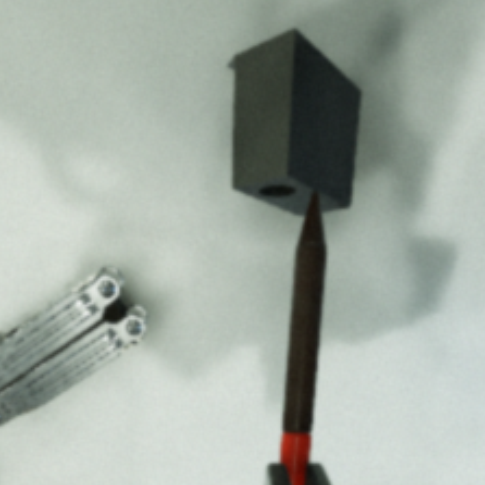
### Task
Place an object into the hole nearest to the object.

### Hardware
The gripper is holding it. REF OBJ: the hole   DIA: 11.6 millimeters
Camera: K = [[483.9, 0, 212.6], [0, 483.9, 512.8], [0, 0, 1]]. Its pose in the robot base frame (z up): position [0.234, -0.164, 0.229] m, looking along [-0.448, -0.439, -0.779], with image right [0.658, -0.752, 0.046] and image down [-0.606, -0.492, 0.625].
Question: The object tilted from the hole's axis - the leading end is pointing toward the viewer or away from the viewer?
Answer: Away

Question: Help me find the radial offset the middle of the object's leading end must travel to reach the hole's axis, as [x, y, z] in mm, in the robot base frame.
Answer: [-8.1, 8.6, -2.2]

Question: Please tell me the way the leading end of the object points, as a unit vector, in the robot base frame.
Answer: [0.71, 0.52, -0.48]

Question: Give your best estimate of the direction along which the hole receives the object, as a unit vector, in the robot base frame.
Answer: [0.73, 0.60, -0.34]

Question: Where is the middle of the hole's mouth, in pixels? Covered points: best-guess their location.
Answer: (277, 191)

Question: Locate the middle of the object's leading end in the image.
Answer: (315, 193)

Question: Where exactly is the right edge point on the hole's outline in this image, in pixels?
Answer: (296, 190)

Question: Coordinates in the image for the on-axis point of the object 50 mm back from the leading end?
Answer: (302, 358)

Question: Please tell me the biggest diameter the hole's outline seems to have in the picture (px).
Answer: 37 px

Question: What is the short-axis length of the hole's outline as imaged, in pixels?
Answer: 11 px

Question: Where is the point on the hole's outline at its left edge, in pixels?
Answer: (258, 191)

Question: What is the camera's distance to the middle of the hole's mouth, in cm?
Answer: 18.6 cm

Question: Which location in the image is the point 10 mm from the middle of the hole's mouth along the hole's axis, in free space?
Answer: (275, 227)

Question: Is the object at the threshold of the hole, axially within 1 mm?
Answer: Yes

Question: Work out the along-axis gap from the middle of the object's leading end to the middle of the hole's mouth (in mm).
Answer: 0.8 mm

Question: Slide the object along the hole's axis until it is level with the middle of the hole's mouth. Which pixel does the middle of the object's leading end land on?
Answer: (315, 190)

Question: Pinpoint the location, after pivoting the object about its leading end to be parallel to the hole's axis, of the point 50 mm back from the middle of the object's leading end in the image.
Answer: (303, 359)
